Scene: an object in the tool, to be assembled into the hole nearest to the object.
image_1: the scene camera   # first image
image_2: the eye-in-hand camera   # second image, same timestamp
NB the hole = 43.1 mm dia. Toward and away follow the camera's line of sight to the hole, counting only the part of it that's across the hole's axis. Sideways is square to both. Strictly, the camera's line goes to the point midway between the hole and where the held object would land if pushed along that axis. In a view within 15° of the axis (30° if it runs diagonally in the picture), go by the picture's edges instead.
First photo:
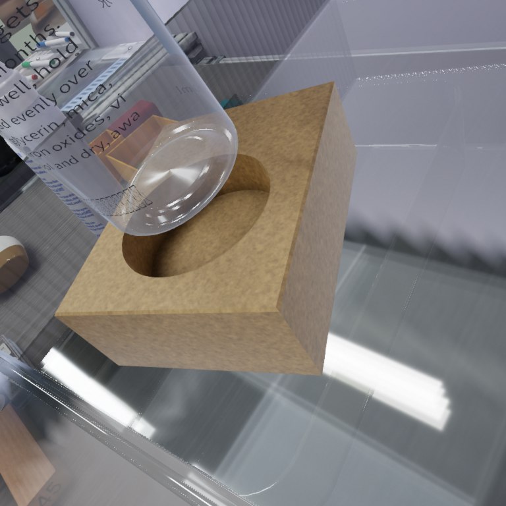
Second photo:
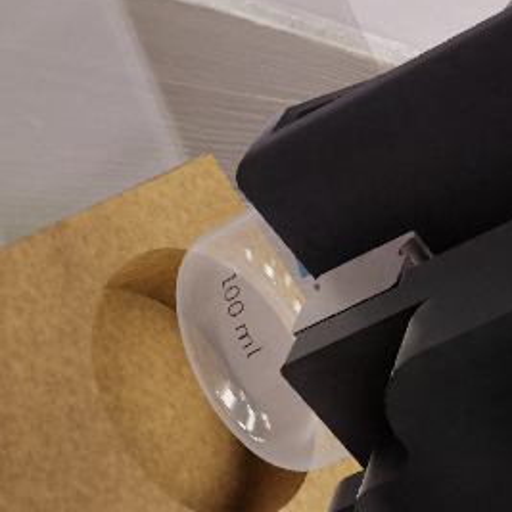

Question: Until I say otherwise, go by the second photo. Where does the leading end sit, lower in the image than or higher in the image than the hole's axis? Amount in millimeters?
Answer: 0.0 mm
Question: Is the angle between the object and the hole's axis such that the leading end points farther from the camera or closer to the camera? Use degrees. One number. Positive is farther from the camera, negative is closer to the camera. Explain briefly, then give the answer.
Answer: Leading end at (255, 353)
10 mm back along its center line: (313, 321)
If it were straight, that would be at (307, 321)
The difference has a component of 5.9 px farther from the camera
At about 4.13 px/mm, that's 5.9 / 4.13 = 1.4 mm
Its rear end leans asin(1.4 / 10) = 8° that way, so its leading end points closer to the camera
Answer: -8
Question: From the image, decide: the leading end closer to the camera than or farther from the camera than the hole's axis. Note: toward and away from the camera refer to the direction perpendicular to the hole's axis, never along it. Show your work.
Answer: The second photo: leading end at (255, 353), hole at (213, 378)
The first photo: leading end at (176, 176), hole at (193, 209)
Let g be the gap along the axis, d the offset away from the second photo's camera, and s the offset downward in the second photo
s ≈ 0.0 mm
In the second photo it looks 6.6 mm out along the axis: 0.78 g + 0.62 d = 6.6
In the first photo it looks 9.0 mm out along the axis: 0.84 g - 0.37 d + 0.4 s = 9.0
Solving: g = 9.9 mm, d = -1.8 mm
Answer: closer
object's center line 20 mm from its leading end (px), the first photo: (120, 116)
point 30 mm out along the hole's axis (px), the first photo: (124, 112)
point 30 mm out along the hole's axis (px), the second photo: (367, 285)
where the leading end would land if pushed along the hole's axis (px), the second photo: (205, 383)
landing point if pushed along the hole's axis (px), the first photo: (195, 204)
